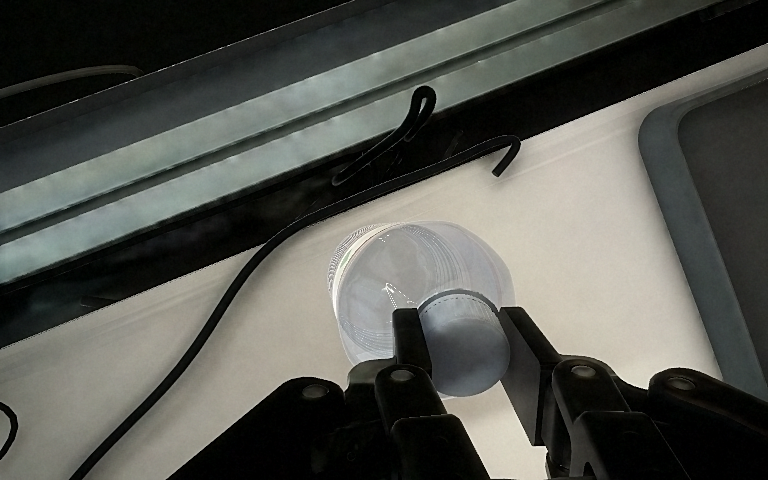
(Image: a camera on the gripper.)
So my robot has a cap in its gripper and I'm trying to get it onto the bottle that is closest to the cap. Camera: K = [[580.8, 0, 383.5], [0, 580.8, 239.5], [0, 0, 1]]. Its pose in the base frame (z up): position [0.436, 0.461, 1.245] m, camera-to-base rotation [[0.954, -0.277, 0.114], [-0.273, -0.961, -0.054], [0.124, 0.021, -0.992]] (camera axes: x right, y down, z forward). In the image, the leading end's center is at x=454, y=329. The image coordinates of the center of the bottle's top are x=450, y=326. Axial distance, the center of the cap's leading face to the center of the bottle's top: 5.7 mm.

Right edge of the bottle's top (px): x=487, y=325
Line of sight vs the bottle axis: 17°
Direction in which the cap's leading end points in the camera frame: [-0.04, -0.36, 0.93]
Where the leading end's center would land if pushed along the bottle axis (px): x=450, y=325
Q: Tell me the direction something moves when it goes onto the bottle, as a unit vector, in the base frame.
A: [0.00, 0.00, -1.00]
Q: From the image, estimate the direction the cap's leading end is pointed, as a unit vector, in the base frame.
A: [0.16, 0.30, -0.94]
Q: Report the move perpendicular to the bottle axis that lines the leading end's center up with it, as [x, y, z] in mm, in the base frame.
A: [-0.1, -0.1, 0.0]
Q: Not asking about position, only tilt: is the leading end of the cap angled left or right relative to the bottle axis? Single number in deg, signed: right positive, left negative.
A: +4
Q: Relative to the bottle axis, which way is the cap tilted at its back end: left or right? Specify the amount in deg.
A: 4° left
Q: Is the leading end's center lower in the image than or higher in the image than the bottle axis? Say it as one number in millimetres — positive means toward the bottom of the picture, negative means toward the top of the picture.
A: -0.1
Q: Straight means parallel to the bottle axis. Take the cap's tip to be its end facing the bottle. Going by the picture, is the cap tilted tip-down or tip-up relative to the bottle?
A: tip-up
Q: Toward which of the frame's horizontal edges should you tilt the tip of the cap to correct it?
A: Toward the bottom edge
